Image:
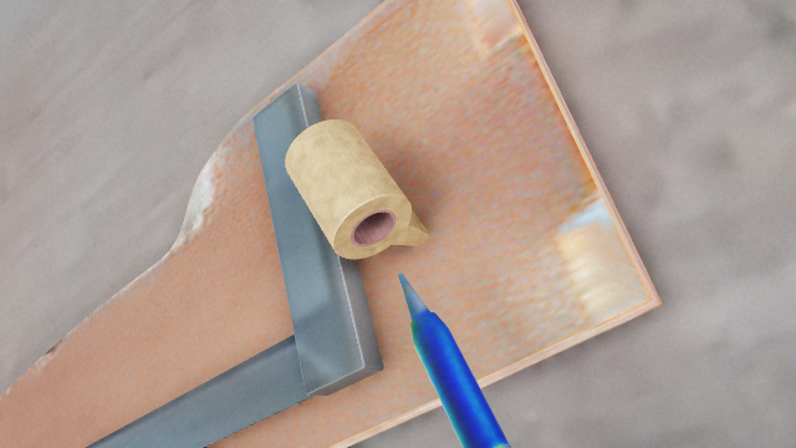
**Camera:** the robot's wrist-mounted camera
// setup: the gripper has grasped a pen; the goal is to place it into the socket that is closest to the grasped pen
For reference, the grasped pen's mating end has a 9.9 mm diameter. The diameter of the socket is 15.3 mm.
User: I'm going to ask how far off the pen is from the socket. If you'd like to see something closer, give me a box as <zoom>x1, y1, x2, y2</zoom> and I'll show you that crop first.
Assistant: <zoom>280, 120, 540, 380</zoom>
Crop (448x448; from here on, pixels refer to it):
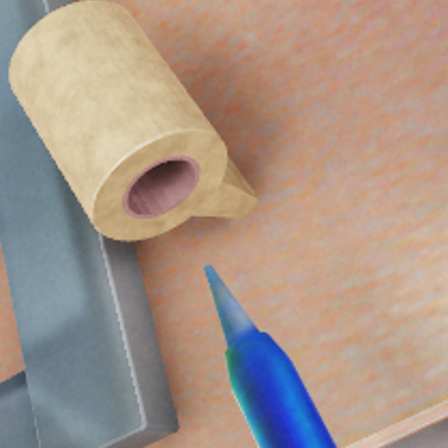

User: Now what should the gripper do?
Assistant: Tilt the pen's tail end 6 degrees right and 3 degrees away from the camera, pivoting on its leading end. Shift the pen 9 mm away from the camera. Then push it straight in.

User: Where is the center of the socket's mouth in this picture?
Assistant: (161, 187)

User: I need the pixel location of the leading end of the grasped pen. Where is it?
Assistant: (207, 267)

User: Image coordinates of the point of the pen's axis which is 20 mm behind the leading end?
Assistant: (251, 354)

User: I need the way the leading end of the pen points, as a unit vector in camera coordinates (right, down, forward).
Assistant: [-0.37, -0.71, 0.60]

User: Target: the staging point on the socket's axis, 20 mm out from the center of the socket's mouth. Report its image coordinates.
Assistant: (209, 259)

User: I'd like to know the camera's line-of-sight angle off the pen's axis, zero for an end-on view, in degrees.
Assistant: 57

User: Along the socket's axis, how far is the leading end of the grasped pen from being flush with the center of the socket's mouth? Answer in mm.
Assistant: 26 mm

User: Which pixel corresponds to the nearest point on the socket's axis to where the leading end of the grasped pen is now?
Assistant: (224, 283)

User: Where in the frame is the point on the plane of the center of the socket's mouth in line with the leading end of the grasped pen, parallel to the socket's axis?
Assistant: (143, 170)

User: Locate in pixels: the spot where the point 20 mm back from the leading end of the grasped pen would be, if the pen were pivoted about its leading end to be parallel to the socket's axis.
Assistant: (262, 351)
